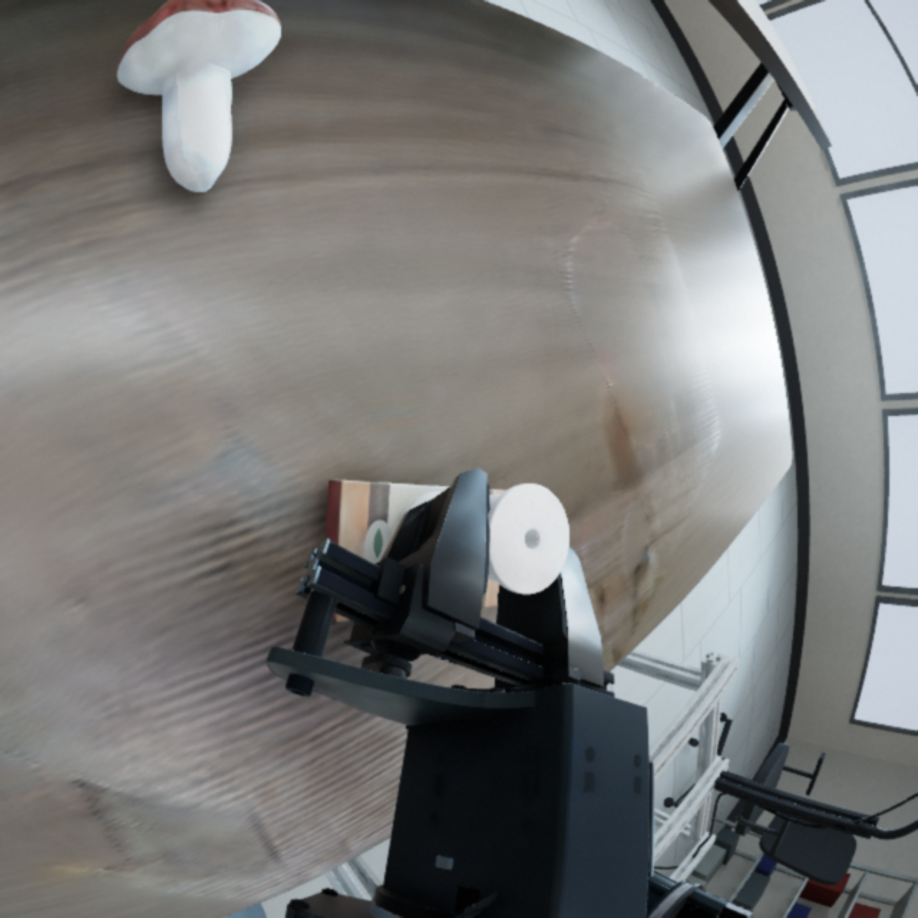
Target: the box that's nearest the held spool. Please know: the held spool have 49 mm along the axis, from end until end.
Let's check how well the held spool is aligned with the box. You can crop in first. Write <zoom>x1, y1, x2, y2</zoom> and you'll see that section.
<zoom>220, 300, 600, 680</zoom>
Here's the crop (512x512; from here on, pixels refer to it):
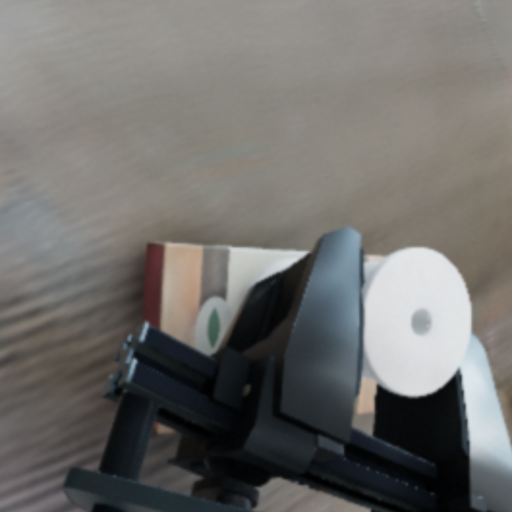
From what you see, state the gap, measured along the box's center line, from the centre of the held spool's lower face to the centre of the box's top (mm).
4.6 mm
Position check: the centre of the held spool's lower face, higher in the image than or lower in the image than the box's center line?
Higher
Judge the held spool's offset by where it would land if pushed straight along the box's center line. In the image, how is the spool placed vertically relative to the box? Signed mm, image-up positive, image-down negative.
+6.5 mm
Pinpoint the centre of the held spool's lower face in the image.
[293, 315]
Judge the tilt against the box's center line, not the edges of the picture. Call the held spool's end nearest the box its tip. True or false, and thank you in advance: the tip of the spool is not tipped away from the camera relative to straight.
False
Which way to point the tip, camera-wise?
Toward the camera.
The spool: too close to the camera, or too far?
Too close
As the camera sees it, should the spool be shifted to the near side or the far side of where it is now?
the far side
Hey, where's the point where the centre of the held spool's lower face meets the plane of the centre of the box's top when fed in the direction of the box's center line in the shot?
[284, 313]
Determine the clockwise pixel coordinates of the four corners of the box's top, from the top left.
[165, 242], [397, 256], [386, 411], [157, 436]
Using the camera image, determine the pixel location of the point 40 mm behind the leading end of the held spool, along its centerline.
[392, 321]
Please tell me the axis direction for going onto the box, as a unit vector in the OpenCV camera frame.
[-0.57, 0.00, 0.82]
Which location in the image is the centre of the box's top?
[289, 339]
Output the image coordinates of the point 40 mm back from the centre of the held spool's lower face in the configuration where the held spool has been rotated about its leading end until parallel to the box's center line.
[394, 339]
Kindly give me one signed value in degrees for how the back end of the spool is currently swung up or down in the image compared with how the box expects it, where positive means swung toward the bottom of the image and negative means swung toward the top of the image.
-5°
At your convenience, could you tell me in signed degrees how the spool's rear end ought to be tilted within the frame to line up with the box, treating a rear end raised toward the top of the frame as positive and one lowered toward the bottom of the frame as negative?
-5°
